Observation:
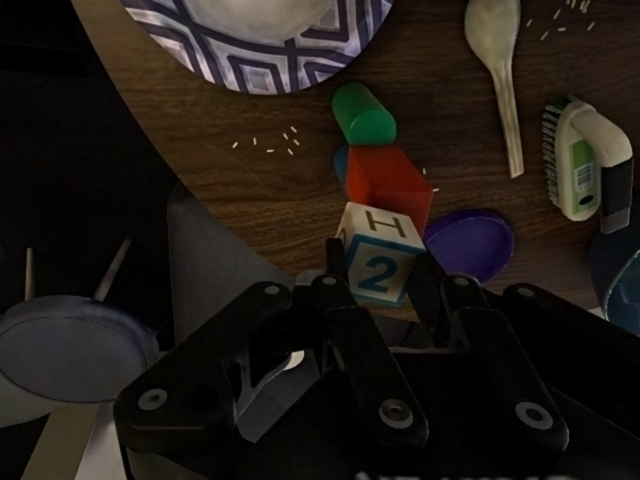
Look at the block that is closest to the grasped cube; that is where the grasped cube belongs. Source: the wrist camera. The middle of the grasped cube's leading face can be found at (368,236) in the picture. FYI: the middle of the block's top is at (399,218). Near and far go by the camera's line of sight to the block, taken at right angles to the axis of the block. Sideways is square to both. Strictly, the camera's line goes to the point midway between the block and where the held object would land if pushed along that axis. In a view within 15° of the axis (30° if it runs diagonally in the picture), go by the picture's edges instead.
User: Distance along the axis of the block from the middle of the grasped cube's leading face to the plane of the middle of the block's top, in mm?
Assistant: 8 mm
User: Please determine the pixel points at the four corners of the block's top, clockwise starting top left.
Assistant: (374,192), (435,190), (422,241), (366,244)
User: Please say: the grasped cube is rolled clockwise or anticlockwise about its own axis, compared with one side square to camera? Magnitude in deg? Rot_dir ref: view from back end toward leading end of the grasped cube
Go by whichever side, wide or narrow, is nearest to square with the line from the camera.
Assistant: 32 deg clockwise
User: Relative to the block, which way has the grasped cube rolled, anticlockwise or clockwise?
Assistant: Clockwise
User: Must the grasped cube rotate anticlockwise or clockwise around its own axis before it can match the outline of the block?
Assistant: Anticlockwise
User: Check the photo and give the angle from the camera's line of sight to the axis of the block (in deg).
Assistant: 38
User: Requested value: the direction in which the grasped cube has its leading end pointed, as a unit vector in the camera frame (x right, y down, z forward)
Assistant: [-0.03, -0.51, 0.86]
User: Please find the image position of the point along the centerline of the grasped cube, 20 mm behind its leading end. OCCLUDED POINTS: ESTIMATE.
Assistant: (374,259)
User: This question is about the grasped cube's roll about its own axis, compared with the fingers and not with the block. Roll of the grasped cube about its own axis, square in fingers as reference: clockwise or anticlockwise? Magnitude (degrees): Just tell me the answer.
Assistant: 13 deg clockwise
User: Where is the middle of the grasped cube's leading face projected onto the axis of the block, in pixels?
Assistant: (404,227)
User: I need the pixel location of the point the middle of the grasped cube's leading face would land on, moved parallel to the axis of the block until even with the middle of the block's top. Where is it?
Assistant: (364,226)
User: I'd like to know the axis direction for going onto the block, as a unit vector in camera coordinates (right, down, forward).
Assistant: [-0.14, -0.58, 0.80]
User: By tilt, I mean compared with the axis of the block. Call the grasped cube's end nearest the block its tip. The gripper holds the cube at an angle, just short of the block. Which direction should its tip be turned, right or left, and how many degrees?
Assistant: Left, 3 degrees
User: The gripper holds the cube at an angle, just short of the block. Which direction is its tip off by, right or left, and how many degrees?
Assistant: Right, 3 degrees
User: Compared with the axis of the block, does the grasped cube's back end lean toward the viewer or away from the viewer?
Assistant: Toward
